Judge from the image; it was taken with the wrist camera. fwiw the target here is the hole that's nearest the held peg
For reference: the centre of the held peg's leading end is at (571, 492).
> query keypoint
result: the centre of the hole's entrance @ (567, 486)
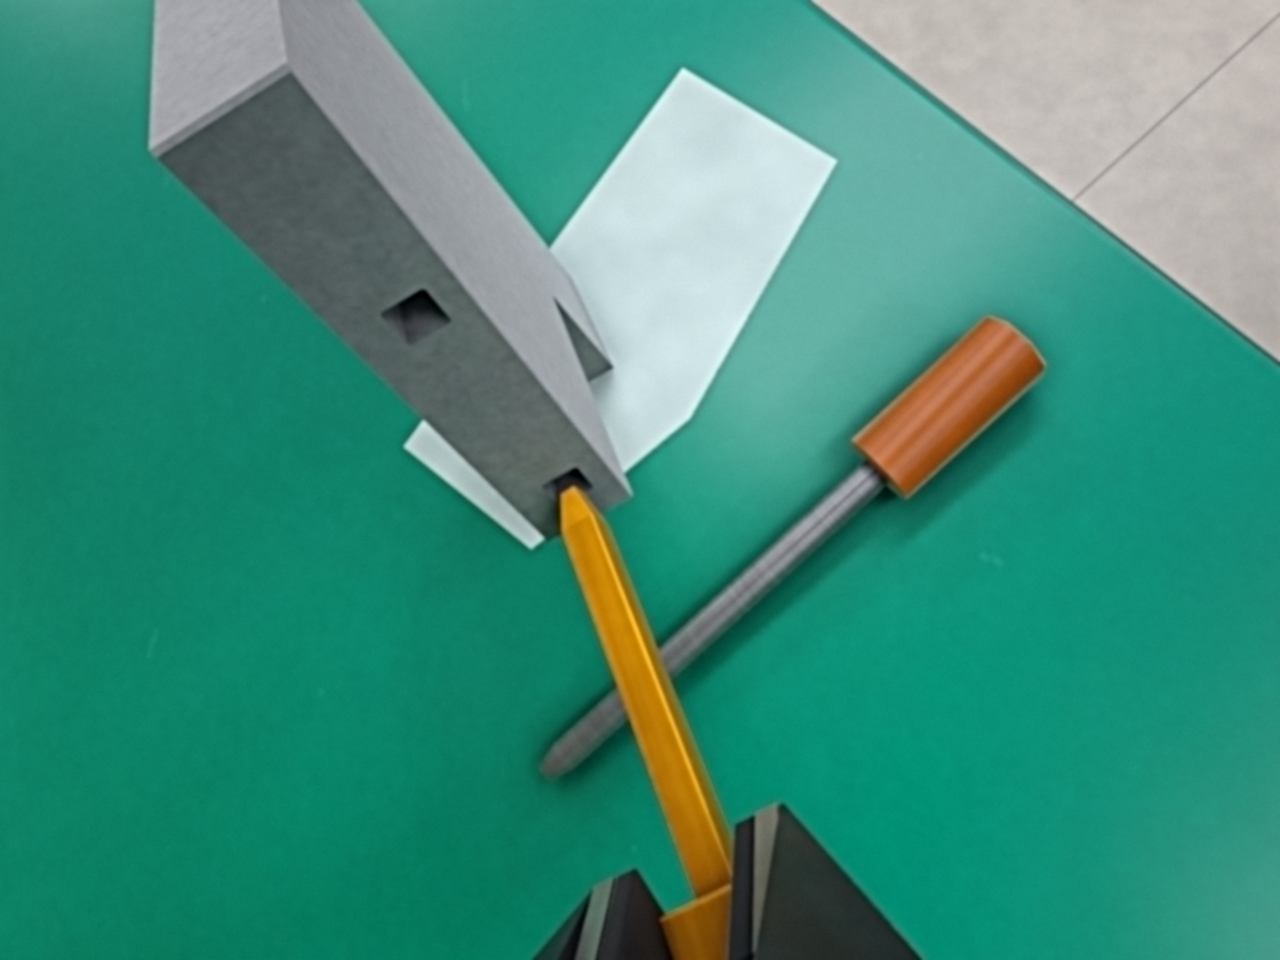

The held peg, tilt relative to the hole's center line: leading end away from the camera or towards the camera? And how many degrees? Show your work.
Leading end at (571, 492)
50 mm back along its center line: (710, 856)
If it were straight, that would be at (694, 846)
The difference has a component of 21.2 px away from the camera
At about 2.92 px/mm, that's 21.2 / 2.92 = 7.3 mm
Its back end leans asin(7.3 / 50) = 8° that way, so its leading end points towards the camera
So: towards, 8 degrees
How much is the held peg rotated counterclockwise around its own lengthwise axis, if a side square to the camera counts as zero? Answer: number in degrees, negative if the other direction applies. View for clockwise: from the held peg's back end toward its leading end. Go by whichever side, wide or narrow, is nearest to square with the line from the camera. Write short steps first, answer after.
Across its leading end, its midline runs from (561, 497) to (580, 486)
Square to the camera, that would run from (560, 496) to (581, 488)
So it's rolled about 19° counterclockwise
So: 19
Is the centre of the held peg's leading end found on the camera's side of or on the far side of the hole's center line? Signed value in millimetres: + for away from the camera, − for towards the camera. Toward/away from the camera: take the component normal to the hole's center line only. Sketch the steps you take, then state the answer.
Leading end at (571, 492), hole at (567, 486)
Gap along the axis ≈ 2.8 mm
Pushed straight in, it lands at (565, 477)
Its miss has a component of 9.2 px towards the camera
Scale that way ≈ 4.59 px/mm
Offset = 9.2 / 4.59 = 2.0 mm
So: -2.0
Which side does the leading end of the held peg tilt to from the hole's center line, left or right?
left
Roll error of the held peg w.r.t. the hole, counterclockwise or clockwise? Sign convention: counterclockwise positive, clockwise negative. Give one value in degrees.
5
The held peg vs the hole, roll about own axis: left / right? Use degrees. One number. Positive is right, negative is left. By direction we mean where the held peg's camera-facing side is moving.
-5
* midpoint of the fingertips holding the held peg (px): (748, 958)
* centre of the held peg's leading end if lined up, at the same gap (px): (572, 501)
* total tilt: 9 degrees
